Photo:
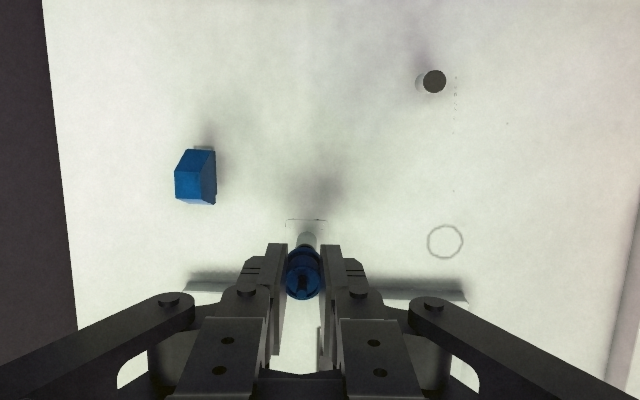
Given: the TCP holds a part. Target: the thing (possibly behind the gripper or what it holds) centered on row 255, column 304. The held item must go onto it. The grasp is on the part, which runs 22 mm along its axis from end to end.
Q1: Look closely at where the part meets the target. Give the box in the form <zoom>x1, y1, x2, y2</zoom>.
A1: <zoom>280, 200, 380, 300</zoom>
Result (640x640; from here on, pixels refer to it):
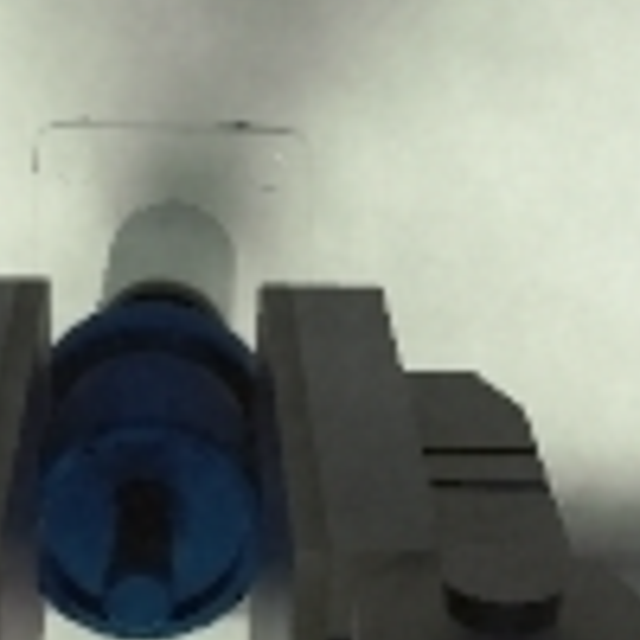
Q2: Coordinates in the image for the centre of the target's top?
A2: (159,354)
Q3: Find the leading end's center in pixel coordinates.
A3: (152,407)
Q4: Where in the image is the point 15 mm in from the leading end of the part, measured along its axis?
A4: (147,530)
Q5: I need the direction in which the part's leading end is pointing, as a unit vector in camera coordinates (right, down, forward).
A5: [-0.02, -0.30, 0.95]
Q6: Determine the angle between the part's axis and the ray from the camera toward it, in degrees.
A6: 26
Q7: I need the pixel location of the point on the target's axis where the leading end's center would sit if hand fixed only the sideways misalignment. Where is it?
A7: (157,364)
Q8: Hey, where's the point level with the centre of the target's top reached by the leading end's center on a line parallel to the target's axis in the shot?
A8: (154,397)
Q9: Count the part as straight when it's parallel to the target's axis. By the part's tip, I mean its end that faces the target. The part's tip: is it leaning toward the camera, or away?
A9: toward
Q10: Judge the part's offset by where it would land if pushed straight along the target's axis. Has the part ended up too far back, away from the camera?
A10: Yes
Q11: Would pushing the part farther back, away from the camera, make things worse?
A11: Yes
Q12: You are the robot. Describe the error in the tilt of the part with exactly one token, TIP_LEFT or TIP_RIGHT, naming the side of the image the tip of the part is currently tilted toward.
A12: TIP_LEFT
